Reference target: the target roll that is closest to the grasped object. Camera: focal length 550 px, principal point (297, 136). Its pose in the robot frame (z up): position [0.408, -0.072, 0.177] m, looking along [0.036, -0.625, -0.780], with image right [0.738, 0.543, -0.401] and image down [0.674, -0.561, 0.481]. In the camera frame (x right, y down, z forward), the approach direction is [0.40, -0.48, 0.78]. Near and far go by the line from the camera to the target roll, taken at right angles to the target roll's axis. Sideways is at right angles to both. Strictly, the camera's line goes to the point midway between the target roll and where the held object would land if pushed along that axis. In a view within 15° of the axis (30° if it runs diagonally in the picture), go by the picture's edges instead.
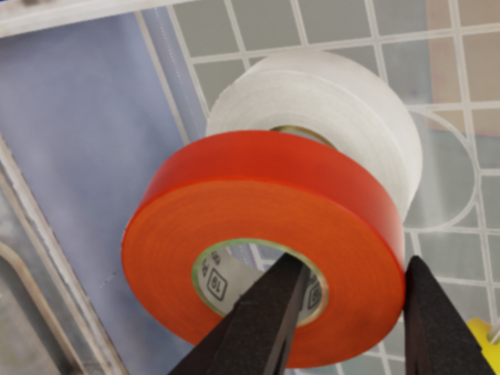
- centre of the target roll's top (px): (300, 172)
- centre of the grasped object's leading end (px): (271, 235)
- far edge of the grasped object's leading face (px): (224, 302)
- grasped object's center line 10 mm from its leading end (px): (265, 262)
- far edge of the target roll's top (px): (256, 233)
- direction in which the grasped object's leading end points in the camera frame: [0.14, -0.58, 0.80]
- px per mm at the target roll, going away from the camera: 2.3
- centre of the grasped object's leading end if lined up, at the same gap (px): (258, 229)
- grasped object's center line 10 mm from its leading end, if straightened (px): (255, 258)
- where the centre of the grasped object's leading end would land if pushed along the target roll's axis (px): (312, 177)

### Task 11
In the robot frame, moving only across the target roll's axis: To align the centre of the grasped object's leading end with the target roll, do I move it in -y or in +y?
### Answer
-y

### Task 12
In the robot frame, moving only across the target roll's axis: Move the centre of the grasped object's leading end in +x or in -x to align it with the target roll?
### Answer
-x

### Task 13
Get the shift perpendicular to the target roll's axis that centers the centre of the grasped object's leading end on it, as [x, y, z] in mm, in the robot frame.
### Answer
[-4.0, -2.0, 0.0]

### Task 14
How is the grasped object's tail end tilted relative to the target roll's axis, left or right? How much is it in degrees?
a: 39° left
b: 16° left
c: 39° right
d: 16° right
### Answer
d

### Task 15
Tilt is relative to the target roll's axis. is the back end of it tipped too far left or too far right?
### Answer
right
